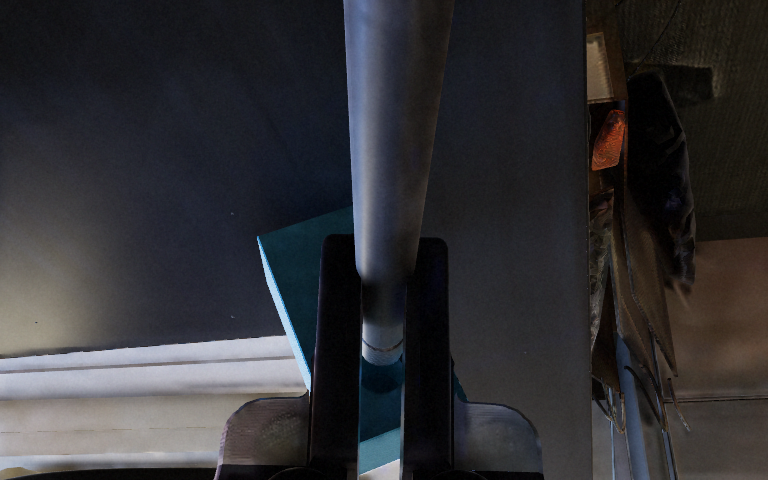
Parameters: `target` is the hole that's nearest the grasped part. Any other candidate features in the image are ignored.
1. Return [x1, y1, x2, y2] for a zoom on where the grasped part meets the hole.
[290, 240, 480, 430]
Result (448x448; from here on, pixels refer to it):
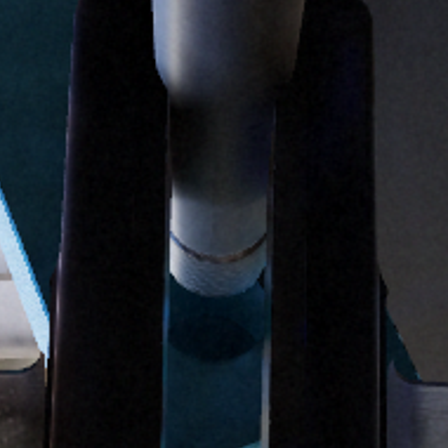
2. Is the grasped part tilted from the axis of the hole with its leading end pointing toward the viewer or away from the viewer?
Away
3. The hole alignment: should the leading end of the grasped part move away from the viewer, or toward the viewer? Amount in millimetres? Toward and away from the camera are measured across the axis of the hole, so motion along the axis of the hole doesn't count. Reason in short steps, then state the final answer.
Leading end at [215, 252], hole at [211, 309]
Gap along the axis ≈ 5.9 mm
Pushed straight in, it lands at [213, 277]
Its miss has a component of 31.5 px away from the viewer
Scale that way ≈ 10.24 px/mm
Offset = 31.5 / 10.24 = 3.1 mm
=> Toward, 3.1 mm
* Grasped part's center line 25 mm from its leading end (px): [219, 171]
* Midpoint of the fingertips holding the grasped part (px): [223, 60]
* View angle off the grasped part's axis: 14°
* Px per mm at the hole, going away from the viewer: 10.3
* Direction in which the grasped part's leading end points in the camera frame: [-0.02, 0.37, 0.93]
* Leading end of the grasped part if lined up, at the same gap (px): [213, 284]
